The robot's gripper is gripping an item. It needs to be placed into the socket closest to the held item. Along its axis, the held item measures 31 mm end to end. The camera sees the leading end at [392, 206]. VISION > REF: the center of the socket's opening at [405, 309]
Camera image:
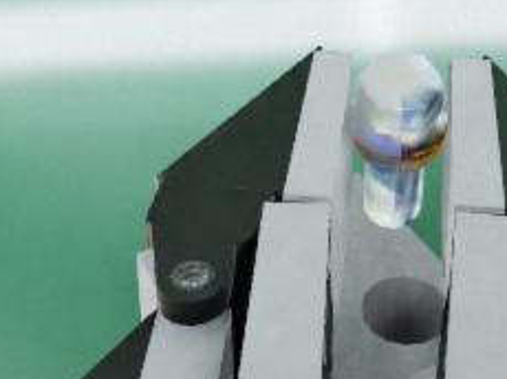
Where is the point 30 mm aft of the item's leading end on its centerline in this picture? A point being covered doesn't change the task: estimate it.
[401, 83]
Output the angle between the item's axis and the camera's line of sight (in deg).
37°
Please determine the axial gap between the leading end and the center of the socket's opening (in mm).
20.8 mm
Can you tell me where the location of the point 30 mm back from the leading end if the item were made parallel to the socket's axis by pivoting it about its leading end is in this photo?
[402, 55]
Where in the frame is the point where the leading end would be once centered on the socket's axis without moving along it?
[413, 216]
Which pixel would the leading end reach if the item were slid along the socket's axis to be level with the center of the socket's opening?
[385, 299]
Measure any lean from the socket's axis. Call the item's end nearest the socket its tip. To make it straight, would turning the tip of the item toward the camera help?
Yes
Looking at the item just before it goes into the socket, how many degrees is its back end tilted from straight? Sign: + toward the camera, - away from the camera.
+13°
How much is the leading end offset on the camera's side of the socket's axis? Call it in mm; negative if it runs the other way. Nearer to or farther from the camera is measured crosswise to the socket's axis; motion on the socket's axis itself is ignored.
-1.7
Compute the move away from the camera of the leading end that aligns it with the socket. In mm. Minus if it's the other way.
-1.7
